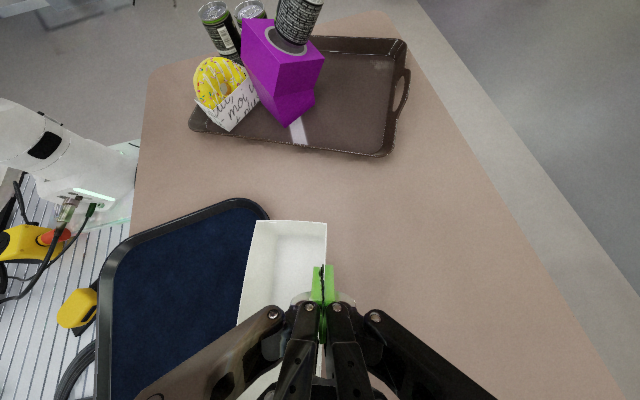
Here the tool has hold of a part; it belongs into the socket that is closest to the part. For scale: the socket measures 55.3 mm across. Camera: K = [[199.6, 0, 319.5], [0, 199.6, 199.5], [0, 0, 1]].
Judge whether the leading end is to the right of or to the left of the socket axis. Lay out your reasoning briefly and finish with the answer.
Leading end at (289, 36), socket at (286, 40)
Gap along the axis ≈ 5.8 mm
Pushed straight in, it lands at (288, 41)
Its miss has a component of 2.1 px right
Scale that way ≈ 0.71 px/mm
Offset = 2.1 / 0.71 = 3.0 mm
=> right
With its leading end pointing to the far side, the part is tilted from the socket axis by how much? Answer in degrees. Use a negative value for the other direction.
6
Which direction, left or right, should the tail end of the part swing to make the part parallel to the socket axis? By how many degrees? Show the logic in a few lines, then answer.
Leading end at (289, 36)
30 mm back along its center line: (296, 15)
If it were straight, that would be at (295, 12)
The difference has a component of 2.1 px right
At about 0.79 px/mm, that's 2.1 / 0.79 = 2.7 mm
Its tail end leans asin(2.7 / 30) = 5° that way, so its leading end points left
=> 5 deg left
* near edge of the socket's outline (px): (284, 50)
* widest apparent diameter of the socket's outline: 40 px
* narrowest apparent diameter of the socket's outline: 19 px
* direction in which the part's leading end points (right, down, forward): [-0.45, 0.30, 0.84]
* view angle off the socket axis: 64 deg
